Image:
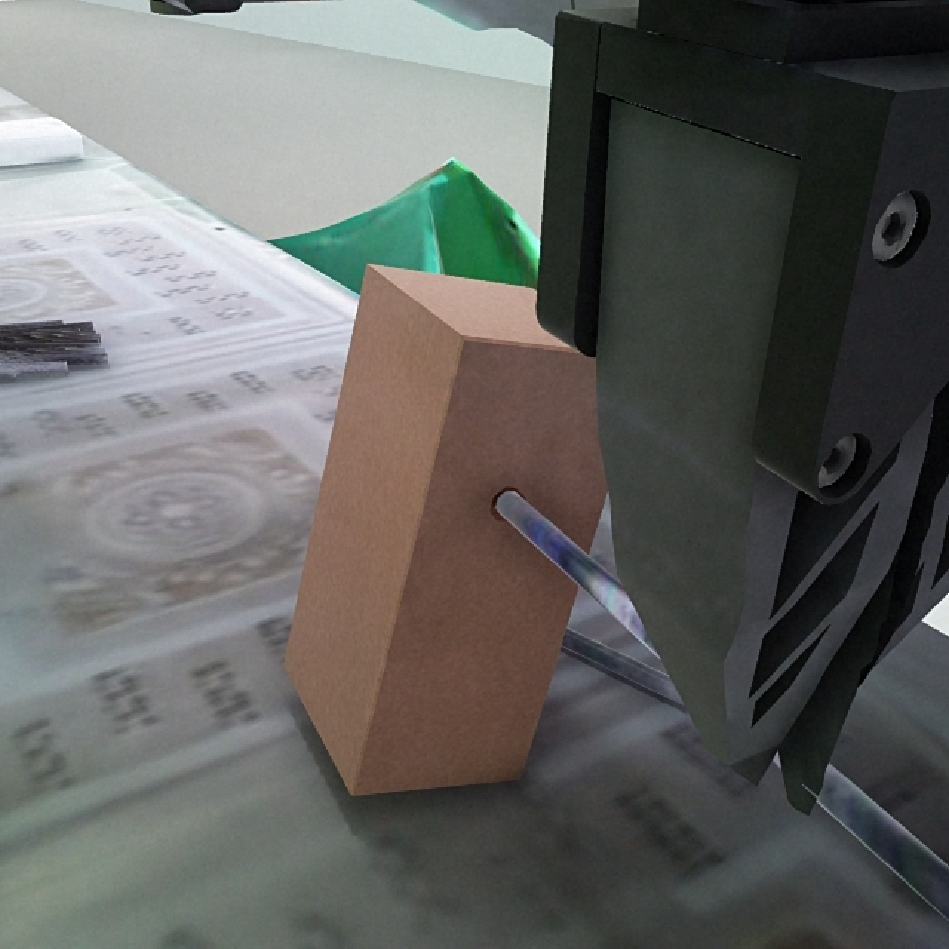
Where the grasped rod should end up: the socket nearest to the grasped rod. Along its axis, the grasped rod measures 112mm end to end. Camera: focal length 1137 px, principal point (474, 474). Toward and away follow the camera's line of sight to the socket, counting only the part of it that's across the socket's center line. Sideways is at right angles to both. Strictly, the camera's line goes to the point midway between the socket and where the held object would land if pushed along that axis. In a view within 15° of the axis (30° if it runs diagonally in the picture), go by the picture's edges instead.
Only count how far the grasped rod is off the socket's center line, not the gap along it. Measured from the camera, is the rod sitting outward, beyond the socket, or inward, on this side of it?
Inward

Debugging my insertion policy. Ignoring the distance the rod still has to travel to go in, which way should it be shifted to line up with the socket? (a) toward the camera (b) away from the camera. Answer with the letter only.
b

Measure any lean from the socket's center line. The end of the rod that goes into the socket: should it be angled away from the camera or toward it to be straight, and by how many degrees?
Away from the camera, 5°

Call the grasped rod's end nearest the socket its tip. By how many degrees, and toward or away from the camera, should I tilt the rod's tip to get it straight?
5 degrees, away from the camera.

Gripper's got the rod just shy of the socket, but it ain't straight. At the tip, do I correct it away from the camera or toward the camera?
Away
